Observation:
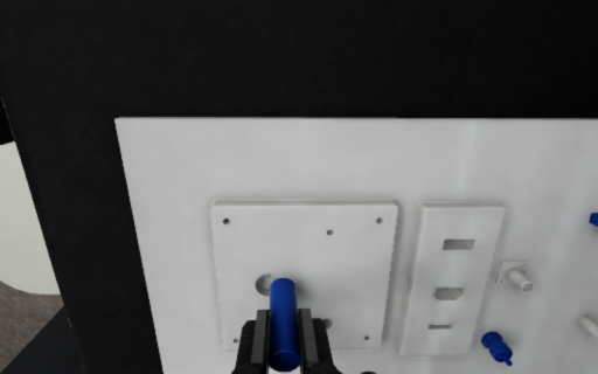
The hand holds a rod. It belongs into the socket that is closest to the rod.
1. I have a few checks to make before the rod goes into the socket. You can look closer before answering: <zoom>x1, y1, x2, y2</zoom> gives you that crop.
<zoom>160, 214, 320, 374</zoom>
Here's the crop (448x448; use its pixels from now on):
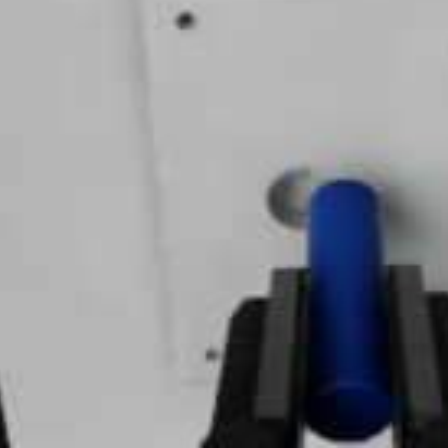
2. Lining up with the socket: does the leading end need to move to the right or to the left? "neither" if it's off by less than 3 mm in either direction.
left
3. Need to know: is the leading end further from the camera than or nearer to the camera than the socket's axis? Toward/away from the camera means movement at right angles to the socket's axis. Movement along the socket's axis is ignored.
nearer
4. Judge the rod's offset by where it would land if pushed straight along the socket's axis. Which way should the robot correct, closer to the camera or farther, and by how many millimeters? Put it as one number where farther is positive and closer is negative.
+3.4 mm
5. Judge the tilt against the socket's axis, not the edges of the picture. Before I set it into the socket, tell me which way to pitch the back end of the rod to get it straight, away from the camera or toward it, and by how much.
Toward the camera by 6°
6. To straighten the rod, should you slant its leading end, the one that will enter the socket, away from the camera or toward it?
away
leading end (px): (344, 205)
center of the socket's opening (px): (305, 200)
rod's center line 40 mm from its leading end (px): (348, 367)
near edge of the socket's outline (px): (306, 168)
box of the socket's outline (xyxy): [267, 168, 343, 231]
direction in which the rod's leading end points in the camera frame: [-0.06, -0.45, 0.89]
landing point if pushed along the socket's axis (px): (344, 189)
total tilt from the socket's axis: 7°
